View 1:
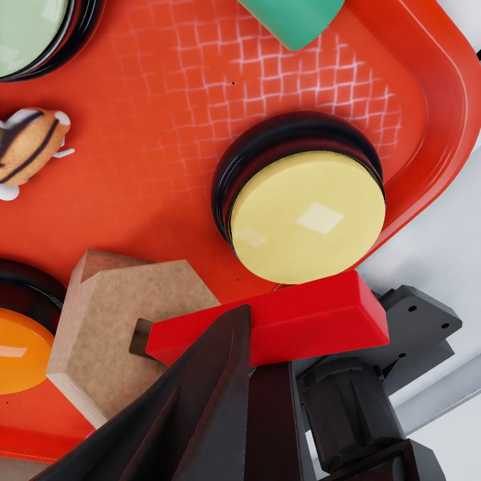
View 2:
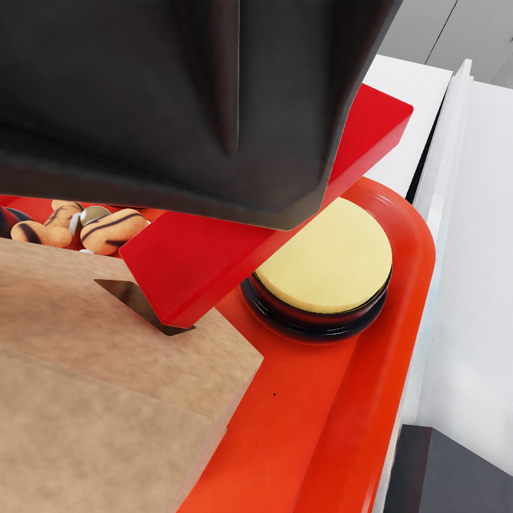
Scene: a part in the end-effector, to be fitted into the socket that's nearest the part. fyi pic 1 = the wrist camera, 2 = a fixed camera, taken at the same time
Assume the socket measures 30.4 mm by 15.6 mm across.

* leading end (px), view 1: (170, 351)
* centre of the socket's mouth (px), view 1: (163, 344)
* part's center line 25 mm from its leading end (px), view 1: (215, 341)
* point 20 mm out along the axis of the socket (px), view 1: (186, 340)
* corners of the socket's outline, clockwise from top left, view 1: (138, 316), (195, 336), (188, 370), (127, 352)
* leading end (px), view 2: (151, 290)
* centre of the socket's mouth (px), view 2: (146, 304)
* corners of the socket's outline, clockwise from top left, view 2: (91, 278), (131, 281), (197, 328), (168, 337)
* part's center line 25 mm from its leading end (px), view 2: (217, 235)
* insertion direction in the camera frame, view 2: [-0.49, 0.87, -0.02]
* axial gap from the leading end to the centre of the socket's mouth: 5.5 mm
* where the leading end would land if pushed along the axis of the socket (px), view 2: (142, 307)
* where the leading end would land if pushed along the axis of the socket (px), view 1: (164, 352)
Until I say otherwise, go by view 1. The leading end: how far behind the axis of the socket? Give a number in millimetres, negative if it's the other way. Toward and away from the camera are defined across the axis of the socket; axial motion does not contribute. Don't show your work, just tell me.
-0.1
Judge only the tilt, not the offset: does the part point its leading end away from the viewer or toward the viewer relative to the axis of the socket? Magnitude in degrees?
20° toward
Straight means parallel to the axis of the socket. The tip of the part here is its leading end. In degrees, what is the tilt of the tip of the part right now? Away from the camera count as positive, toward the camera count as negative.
-20°
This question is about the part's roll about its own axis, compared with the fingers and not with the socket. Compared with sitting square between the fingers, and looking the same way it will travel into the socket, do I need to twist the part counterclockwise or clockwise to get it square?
clockwise
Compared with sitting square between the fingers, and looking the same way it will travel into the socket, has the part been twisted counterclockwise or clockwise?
counterclockwise
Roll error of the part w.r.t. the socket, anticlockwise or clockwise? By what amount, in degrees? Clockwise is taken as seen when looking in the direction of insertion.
6° clockwise
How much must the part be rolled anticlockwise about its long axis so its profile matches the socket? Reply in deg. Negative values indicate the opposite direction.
6
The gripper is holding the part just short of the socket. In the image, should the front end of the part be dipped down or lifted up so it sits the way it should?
up
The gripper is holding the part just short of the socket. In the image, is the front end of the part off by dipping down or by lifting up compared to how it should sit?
down
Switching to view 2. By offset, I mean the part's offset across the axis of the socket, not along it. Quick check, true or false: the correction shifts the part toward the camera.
False
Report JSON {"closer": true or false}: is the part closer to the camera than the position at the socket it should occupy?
{"closer": true}
